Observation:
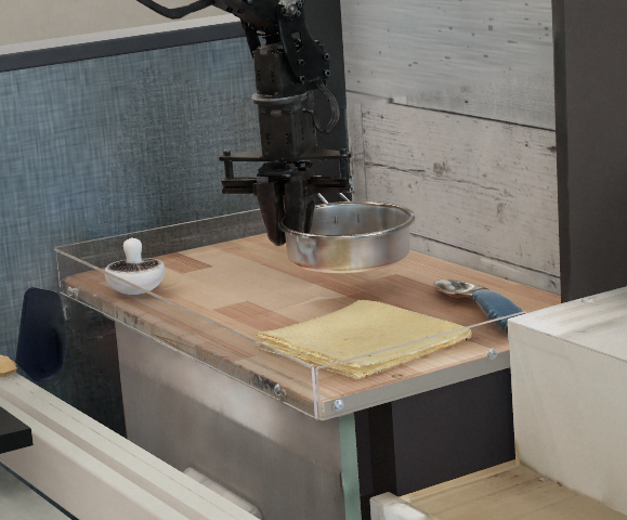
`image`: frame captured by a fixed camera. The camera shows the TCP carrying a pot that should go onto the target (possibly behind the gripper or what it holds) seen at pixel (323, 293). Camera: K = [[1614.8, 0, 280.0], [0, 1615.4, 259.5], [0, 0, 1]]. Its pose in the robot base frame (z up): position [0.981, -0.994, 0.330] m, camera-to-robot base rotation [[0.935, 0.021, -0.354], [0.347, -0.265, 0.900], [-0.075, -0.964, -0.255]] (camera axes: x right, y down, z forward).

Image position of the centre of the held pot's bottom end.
[348, 256]
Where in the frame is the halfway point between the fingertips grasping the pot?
[290, 241]
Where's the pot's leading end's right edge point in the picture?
[408, 253]
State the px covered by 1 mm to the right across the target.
1.4
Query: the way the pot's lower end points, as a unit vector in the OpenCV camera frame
[0.06, 0.96, 0.28]
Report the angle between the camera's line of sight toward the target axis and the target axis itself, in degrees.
74
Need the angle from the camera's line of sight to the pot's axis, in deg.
74
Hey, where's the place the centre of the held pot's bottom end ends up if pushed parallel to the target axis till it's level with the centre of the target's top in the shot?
[351, 299]
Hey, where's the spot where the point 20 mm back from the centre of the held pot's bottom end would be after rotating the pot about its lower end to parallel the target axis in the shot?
[346, 230]
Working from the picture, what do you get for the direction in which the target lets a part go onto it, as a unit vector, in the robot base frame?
[0.00, 0.00, -1.00]
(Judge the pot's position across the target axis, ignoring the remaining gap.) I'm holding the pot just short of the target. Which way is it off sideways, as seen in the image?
Right.
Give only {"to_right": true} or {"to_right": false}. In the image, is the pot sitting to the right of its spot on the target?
{"to_right": true}
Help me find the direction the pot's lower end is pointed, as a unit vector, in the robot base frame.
[-0.02, 0.02, -1.00]
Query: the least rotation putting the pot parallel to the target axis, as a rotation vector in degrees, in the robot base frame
[-1, -1, 0]
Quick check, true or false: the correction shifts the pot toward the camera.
False
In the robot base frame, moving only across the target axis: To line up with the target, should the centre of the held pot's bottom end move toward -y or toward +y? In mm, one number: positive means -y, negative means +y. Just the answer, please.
-12.7
